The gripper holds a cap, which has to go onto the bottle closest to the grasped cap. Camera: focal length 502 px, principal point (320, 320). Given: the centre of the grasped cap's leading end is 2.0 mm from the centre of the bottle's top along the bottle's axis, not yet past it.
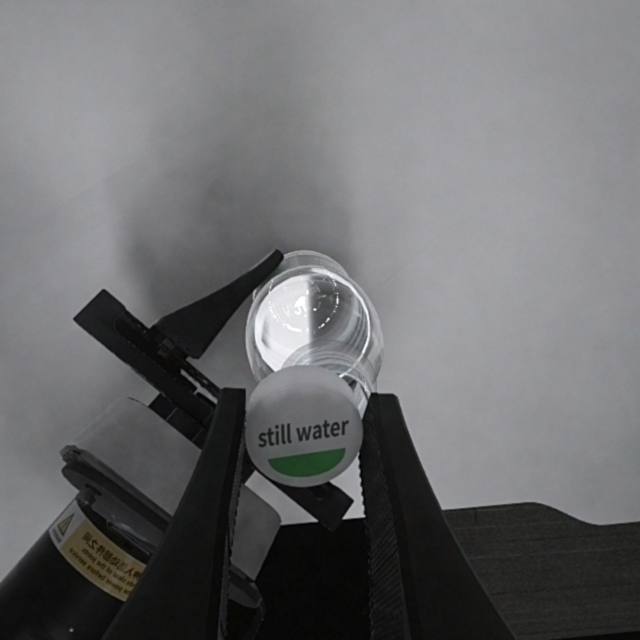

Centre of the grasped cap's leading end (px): (302, 415)
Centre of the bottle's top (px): (332, 410)
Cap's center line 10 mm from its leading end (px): (304, 434)
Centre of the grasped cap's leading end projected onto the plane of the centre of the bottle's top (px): (302, 412)
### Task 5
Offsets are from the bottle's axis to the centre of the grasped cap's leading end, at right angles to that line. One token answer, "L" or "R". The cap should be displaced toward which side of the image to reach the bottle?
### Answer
R
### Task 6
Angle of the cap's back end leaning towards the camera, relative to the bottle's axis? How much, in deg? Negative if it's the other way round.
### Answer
-6
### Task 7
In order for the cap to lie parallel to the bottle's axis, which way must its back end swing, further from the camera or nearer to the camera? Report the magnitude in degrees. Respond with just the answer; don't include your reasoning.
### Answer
Nearer, 6°
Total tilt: 6°
